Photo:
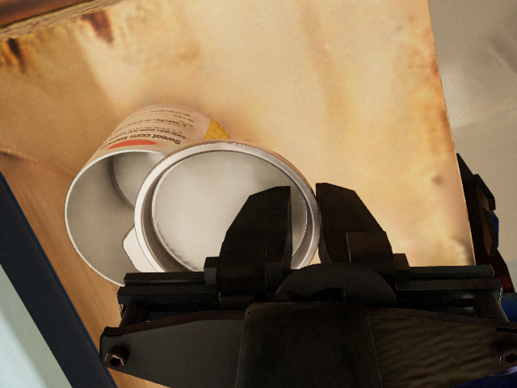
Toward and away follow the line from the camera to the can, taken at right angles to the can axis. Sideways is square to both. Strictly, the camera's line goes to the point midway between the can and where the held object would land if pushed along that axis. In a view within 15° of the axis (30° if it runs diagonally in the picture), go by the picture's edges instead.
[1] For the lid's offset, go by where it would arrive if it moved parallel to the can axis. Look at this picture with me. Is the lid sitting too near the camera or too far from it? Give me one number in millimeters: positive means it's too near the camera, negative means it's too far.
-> +19 mm
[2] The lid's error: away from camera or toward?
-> Toward the camera.
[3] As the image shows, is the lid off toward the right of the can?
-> Yes
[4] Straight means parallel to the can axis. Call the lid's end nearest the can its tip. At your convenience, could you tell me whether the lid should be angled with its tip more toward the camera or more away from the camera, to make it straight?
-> Away
